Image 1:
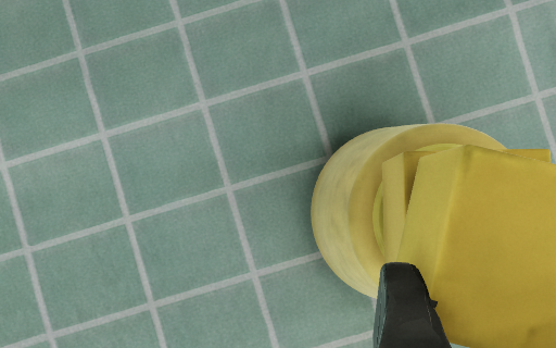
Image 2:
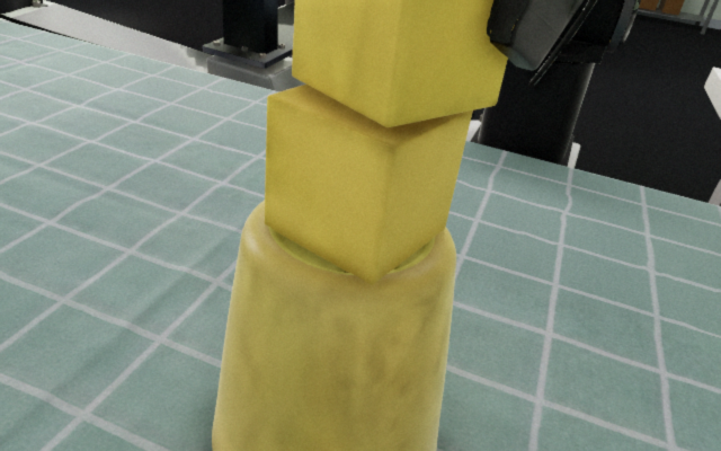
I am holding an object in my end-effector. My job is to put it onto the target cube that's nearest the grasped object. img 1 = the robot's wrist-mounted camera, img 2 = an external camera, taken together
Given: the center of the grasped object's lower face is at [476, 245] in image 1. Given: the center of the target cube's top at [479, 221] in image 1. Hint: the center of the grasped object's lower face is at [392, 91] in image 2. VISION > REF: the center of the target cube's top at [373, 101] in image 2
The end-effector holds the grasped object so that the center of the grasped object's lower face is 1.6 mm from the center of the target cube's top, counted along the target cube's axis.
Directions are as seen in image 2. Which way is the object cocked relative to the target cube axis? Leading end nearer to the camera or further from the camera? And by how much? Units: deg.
nearer, 2 deg
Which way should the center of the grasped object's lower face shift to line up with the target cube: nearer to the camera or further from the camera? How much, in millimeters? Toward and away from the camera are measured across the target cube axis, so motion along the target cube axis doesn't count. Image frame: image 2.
nearer, 3.7 mm
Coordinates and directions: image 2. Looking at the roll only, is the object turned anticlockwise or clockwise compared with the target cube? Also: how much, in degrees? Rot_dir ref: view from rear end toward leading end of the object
clockwise, 14 deg
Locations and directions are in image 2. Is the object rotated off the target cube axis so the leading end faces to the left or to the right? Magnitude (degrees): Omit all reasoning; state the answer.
0 deg
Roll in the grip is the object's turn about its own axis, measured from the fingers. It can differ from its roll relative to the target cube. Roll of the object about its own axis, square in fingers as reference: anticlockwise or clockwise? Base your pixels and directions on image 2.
clockwise
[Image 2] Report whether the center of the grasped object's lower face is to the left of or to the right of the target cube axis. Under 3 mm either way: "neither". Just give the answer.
right
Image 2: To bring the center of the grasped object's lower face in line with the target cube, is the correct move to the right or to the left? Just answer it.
left
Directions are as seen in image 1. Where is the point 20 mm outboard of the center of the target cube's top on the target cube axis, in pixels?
[511, 224]
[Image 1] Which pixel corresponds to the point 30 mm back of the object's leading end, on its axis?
[532, 259]
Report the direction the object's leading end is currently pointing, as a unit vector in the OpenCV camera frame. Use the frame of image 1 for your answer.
[0.01, 0.04, 1.00]
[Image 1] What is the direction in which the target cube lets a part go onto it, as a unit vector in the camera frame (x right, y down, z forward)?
[0.03, 0.06, 1.00]
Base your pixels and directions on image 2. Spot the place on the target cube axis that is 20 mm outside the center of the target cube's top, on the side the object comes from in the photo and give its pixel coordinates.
[385, 10]
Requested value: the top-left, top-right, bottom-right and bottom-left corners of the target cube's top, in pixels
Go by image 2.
[264, 94], [358, 66], [475, 107], [394, 148]
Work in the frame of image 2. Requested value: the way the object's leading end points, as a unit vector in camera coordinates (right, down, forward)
[-0.11, 0.85, 0.52]
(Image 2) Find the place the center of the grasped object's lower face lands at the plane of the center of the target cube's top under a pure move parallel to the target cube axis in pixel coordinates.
[391, 98]
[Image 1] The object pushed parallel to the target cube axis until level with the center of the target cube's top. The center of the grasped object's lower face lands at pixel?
[473, 244]
